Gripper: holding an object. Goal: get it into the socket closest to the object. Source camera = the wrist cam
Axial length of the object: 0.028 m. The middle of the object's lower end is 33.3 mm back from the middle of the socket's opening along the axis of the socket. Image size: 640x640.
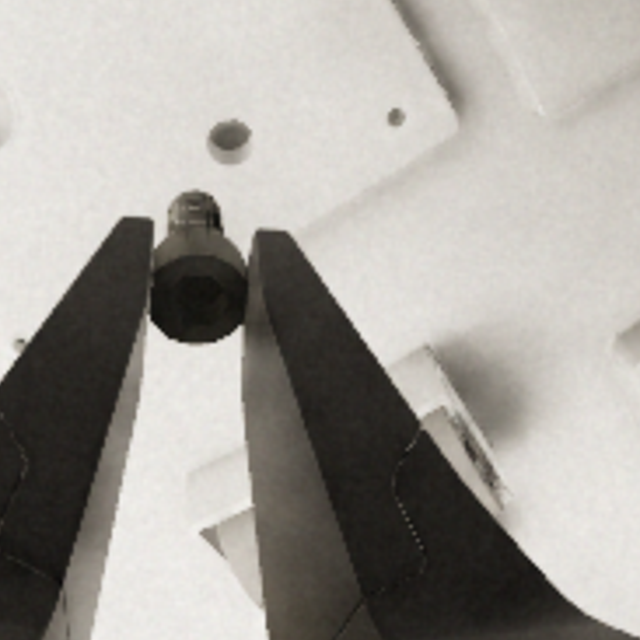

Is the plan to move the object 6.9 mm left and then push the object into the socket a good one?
No. That move goes the wrong way. Shift the object 6.9 mm right. Then slide it straight in.
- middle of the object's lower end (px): (194, 213)
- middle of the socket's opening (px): (231, 143)
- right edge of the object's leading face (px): (221, 211)
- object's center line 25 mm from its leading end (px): (197, 289)
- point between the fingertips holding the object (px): (189, 252)
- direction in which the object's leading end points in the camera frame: [-0.06, -0.30, 0.95]
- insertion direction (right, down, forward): [-0.04, -0.31, 0.95]
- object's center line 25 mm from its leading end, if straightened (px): (193, 291)
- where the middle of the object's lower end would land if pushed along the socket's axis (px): (194, 145)
